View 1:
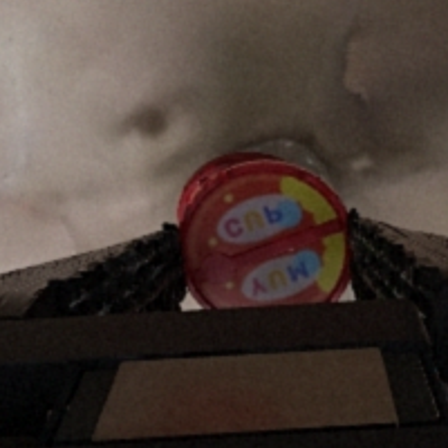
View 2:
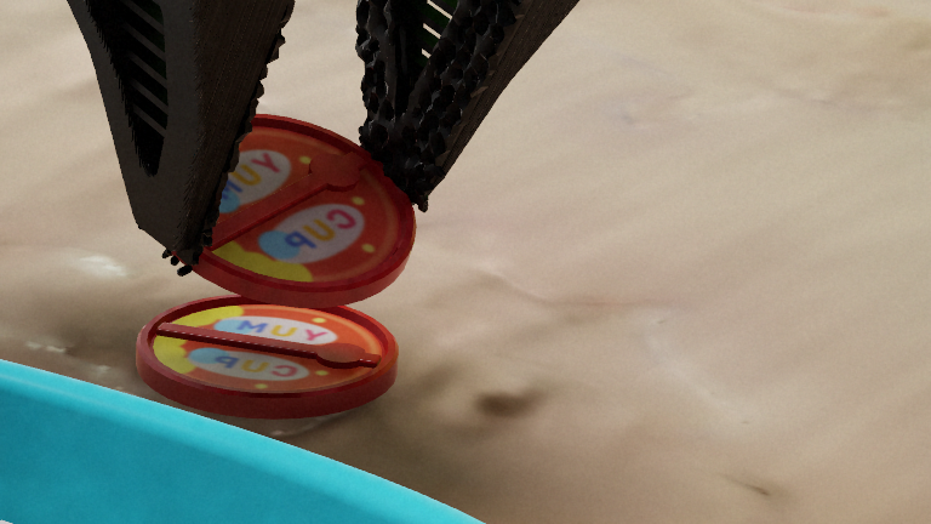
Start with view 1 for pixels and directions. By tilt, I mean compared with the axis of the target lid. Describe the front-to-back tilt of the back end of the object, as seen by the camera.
Leaning toward the camera

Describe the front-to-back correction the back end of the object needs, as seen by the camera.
Leaning away from the camera

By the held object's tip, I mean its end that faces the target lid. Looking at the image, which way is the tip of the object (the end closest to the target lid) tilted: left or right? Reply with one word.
right

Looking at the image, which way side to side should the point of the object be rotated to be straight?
Left

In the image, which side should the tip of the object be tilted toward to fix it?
Left

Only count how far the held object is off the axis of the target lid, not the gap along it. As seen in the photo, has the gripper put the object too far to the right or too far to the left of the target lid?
It has put it too far to the right.

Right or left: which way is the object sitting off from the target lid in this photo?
right

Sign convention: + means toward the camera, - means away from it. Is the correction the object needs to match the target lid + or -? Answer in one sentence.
The correction is -.

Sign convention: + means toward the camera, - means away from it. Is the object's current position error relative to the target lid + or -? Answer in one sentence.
The error is +.
